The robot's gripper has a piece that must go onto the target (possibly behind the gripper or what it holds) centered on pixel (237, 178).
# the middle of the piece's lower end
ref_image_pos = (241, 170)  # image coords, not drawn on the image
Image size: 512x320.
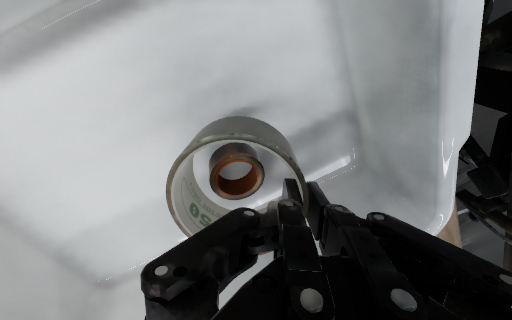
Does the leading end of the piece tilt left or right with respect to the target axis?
Right
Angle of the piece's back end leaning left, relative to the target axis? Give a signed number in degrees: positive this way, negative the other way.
9
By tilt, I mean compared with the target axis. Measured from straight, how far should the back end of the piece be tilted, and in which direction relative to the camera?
11°, away from the camera
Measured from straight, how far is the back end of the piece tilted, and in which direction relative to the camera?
11°, toward the camera
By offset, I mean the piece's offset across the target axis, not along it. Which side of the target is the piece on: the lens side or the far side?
the lens side
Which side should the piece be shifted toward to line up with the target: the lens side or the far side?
the far side
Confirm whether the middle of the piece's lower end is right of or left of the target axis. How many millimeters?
Right, 5 mm
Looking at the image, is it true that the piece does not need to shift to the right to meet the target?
Yes
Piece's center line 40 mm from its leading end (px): (238, 195)
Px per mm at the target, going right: 1.2
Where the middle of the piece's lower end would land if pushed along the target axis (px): (239, 162)
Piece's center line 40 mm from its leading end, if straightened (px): (250, 203)
